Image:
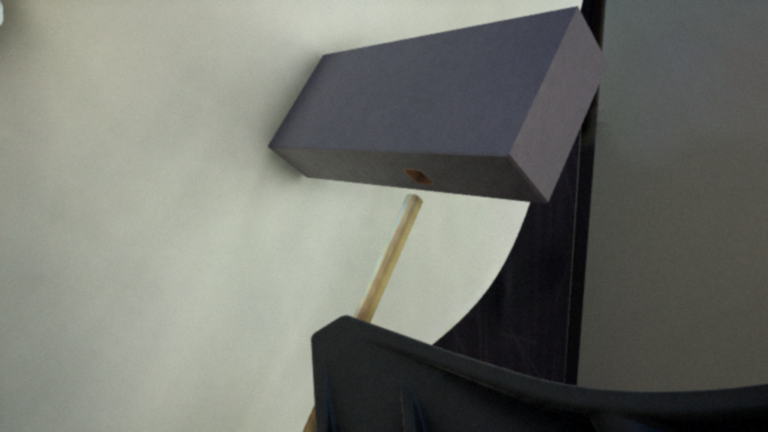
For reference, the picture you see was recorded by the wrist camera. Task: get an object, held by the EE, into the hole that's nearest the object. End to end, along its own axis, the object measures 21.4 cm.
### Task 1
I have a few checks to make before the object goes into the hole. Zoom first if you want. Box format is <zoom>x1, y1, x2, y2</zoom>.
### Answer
<zoom>340, 160, 460, 280</zoom>
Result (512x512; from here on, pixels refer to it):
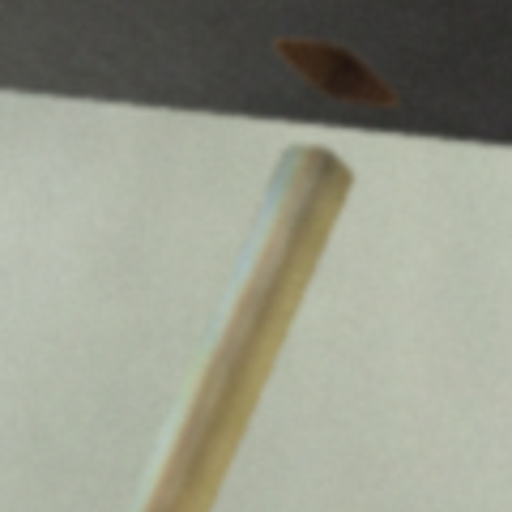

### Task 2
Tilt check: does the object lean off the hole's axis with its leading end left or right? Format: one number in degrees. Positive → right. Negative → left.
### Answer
-3

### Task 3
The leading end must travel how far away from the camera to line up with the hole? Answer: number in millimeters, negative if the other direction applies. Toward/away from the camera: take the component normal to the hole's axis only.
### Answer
-1.8

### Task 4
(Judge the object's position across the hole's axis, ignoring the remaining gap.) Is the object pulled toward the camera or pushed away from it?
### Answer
pushed

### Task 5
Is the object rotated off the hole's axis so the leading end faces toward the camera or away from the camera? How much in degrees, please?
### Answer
4° away
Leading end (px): (320, 160)
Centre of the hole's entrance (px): (336, 72)
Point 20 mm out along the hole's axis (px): (206, 324)
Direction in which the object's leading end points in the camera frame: [0.39, -0.86, 0.33]
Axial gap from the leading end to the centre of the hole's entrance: 5.6 mm
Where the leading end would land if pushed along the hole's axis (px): (355, 92)
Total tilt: 5°
